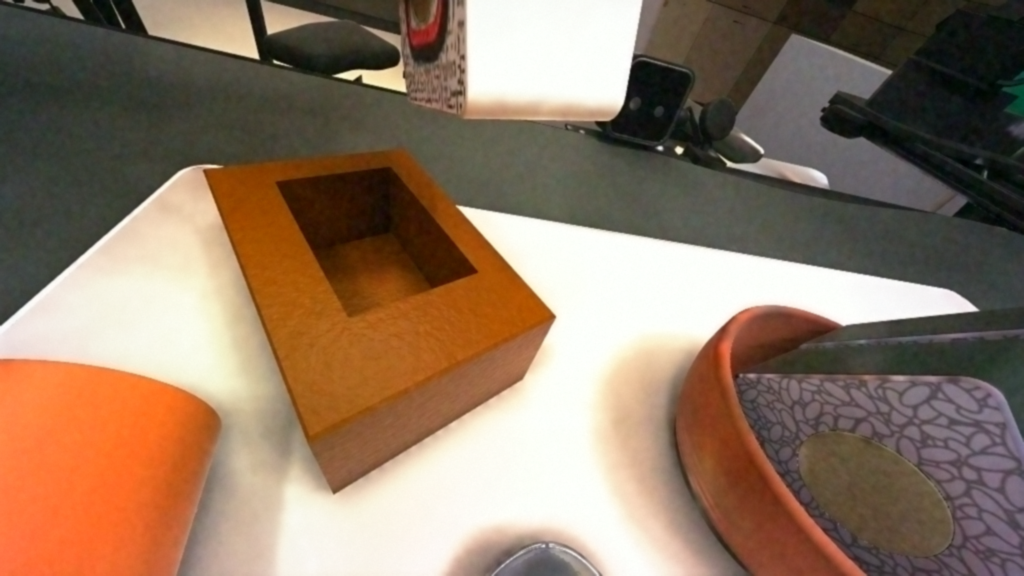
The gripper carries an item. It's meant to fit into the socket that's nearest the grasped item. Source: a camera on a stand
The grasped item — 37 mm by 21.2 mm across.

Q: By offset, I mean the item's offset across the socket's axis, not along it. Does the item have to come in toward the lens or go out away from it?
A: out
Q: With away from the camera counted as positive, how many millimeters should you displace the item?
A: 5.5 mm
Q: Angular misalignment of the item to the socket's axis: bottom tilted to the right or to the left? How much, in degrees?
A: 8 degrees right
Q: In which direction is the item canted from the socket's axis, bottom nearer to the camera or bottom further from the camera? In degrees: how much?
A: 19 degrees nearer
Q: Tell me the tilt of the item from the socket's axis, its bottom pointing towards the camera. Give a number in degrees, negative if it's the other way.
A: 19
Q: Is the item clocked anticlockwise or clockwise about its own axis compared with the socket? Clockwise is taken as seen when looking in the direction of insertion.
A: Clockwise
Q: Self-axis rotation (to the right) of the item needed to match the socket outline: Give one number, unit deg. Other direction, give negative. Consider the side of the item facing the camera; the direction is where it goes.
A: 16
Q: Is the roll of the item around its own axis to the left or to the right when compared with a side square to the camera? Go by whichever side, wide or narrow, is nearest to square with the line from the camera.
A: Right
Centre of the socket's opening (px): (374, 225)
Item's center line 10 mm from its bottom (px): (495, 35)
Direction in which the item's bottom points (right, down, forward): [-0.04, 0.87, 0.49]
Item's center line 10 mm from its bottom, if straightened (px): (508, 38)
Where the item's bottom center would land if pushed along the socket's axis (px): (466, 251)
